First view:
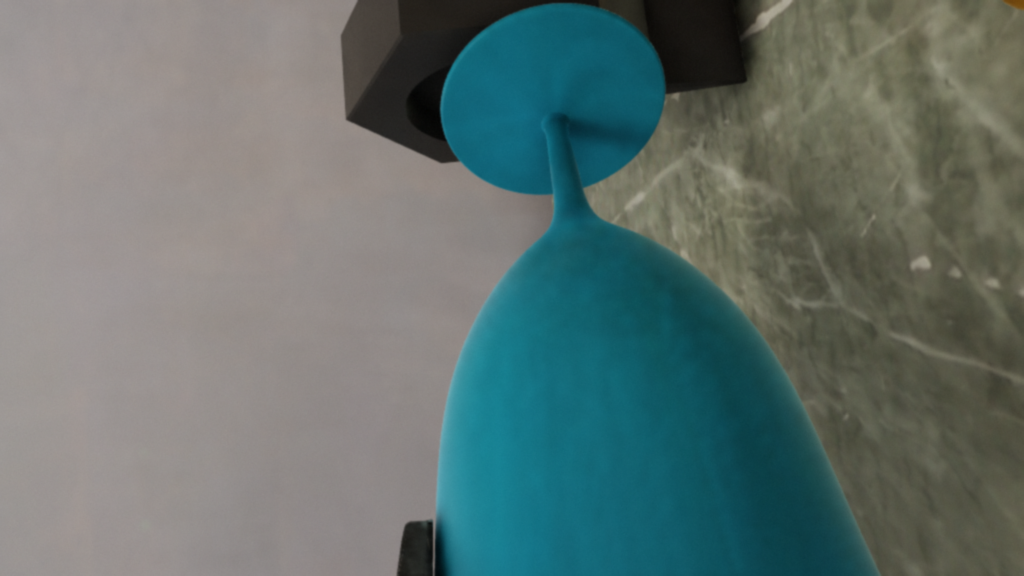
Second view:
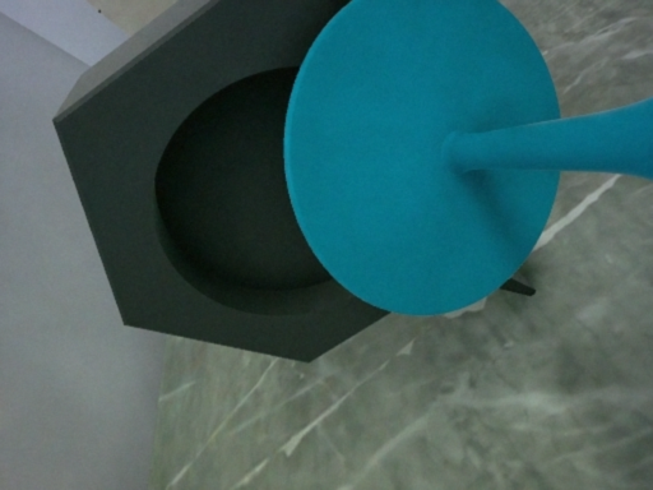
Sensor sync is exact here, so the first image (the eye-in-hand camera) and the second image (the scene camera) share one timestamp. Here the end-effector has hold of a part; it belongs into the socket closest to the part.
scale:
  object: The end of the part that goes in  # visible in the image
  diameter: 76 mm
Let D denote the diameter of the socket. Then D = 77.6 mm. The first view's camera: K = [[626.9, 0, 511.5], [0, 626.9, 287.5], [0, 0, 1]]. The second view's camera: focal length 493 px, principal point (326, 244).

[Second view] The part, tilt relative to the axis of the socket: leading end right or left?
Left
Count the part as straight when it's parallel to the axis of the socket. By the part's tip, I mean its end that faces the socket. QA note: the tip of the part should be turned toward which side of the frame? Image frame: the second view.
Right
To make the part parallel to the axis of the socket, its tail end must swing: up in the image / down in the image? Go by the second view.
Down
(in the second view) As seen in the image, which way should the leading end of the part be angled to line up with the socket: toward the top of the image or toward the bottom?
top
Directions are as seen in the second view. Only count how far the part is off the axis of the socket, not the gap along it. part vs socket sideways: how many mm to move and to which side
29.6 mm, left
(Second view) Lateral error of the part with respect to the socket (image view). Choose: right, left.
Right
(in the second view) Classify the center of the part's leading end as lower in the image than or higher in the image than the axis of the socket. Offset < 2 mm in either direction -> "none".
Higher
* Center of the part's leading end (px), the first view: (552, 109)
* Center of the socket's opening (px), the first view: (503, 105)
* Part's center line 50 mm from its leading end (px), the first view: (573, 214)
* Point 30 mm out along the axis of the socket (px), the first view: (511, 177)
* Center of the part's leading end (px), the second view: (437, 154)
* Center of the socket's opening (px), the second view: (299, 209)
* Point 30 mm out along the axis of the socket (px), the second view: (323, 274)
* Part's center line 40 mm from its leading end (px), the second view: (591, 143)
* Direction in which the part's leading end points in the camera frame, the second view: [-0.41, -0.12, 0.90]
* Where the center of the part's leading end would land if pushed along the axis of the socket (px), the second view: (407, 124)
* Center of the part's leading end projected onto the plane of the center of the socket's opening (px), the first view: (546, 56)
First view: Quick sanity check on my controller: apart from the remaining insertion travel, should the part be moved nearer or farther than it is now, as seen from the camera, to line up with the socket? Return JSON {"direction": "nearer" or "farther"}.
{"direction": "farther"}
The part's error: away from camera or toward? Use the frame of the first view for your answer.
Toward the camera.
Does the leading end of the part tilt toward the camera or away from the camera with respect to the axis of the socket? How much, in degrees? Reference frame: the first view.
Away, 27°
